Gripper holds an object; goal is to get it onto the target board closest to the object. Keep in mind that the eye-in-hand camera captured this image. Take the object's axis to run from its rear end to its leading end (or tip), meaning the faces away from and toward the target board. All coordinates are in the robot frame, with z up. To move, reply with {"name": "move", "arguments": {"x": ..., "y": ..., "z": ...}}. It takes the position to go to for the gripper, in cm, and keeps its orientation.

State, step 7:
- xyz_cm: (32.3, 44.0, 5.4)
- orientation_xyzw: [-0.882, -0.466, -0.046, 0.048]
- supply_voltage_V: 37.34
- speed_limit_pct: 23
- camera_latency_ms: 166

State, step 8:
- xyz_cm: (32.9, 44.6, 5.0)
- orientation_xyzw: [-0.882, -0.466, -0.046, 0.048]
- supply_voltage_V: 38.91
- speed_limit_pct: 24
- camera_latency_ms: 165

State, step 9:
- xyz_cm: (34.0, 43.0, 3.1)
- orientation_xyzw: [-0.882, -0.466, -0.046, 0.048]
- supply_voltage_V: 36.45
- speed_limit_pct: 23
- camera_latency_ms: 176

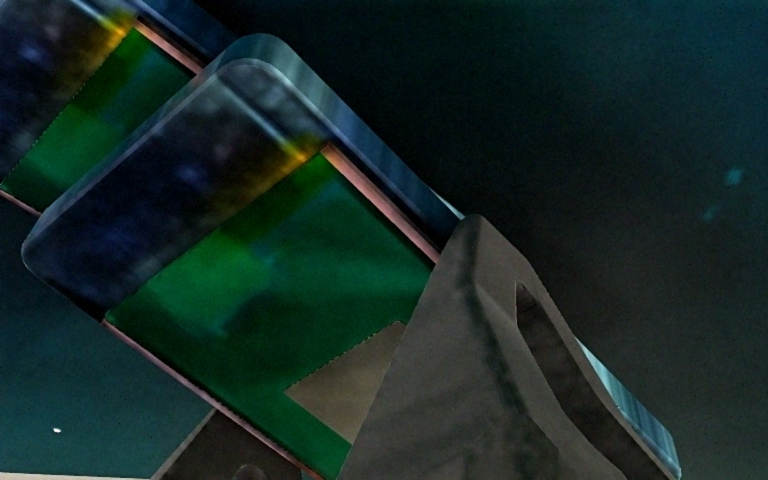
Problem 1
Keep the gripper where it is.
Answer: {"name": "move", "arguments": {"x": 34.0, "y": 43.0, "z": 3.1}}
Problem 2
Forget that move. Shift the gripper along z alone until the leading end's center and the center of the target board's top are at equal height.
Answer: {"name": "move", "arguments": {"x": 34.0, "y": 43.0, "z": 1.6}}
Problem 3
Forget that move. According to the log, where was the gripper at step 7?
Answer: (32.3, 44.0, 5.4)
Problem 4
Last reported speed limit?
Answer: 23%
